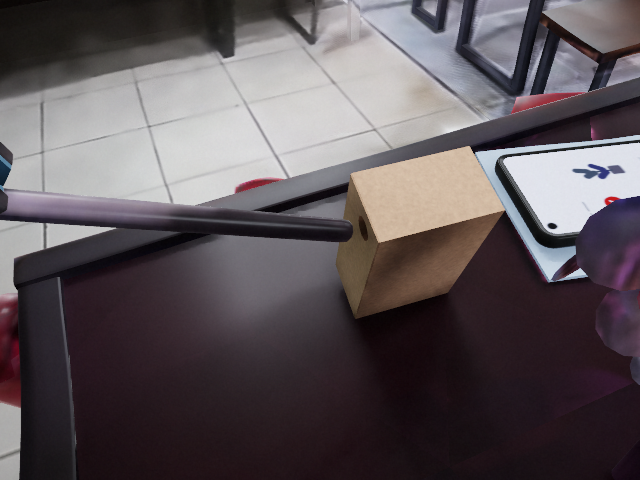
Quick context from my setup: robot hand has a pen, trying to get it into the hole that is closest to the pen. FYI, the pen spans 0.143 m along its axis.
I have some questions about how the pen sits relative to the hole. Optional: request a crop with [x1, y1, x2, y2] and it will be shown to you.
[270, 170, 400, 300]
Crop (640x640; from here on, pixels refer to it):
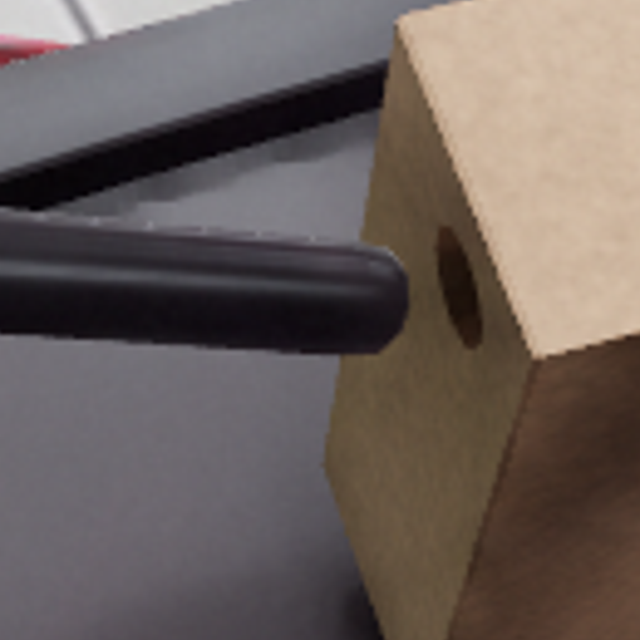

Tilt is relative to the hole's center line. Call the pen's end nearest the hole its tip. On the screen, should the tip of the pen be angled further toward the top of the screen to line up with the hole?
Yes

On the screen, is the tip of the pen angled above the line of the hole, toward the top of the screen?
No

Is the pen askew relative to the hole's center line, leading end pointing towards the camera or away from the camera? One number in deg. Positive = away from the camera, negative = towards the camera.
20

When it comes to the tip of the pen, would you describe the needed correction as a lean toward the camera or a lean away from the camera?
Toward

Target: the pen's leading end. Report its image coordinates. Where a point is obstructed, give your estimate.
x=385, y=300

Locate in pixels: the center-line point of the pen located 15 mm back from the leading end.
x=208, y=287

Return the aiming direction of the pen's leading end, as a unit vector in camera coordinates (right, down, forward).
[0.87, 0.06, 0.48]

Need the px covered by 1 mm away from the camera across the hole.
3.5

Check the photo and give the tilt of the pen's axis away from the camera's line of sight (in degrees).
58

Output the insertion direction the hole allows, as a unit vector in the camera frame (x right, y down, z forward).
[0.95, -0.24, 0.18]

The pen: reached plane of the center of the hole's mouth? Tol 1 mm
No

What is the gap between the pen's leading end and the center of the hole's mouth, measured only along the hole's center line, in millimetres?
5.9

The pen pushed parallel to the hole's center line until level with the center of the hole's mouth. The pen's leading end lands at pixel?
x=458, y=282
